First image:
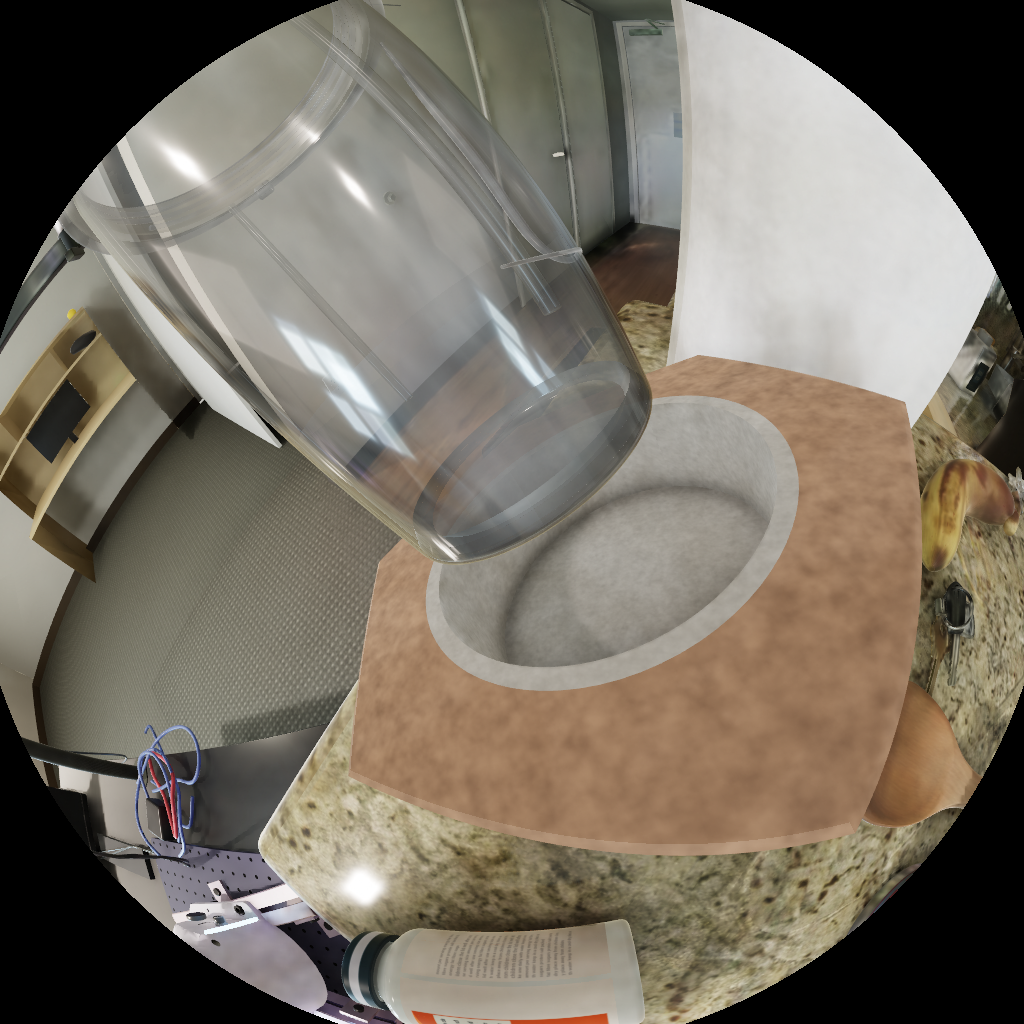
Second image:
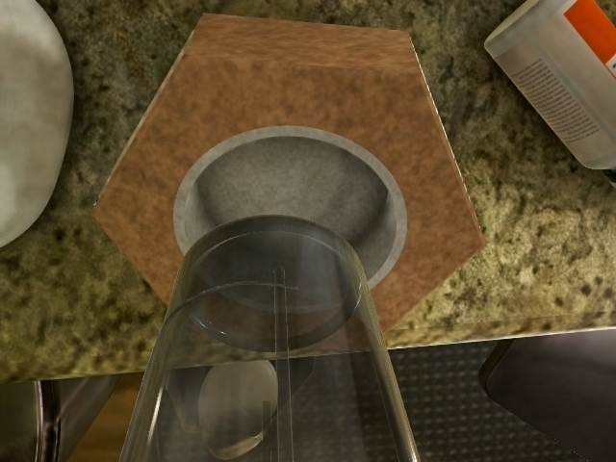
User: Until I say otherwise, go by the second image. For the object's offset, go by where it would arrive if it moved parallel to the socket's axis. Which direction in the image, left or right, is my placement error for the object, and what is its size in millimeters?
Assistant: Left, 5.6 mm

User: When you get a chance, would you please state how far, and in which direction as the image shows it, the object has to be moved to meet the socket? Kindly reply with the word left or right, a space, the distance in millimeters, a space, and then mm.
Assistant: right 5.6 mm

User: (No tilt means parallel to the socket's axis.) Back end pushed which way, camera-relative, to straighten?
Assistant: Toward the camera.

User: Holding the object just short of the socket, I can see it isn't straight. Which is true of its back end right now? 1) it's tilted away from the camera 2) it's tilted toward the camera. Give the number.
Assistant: 1

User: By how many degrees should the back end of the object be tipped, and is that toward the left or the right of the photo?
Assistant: 4°, toward the left.

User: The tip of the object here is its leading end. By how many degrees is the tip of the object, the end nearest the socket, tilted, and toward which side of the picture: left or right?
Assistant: 4° to the left

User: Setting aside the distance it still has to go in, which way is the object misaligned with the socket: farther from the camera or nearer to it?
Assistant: Farther

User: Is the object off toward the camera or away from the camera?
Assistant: away from the camera

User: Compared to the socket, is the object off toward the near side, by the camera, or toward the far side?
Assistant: Toward the far side, 20.8 mm.
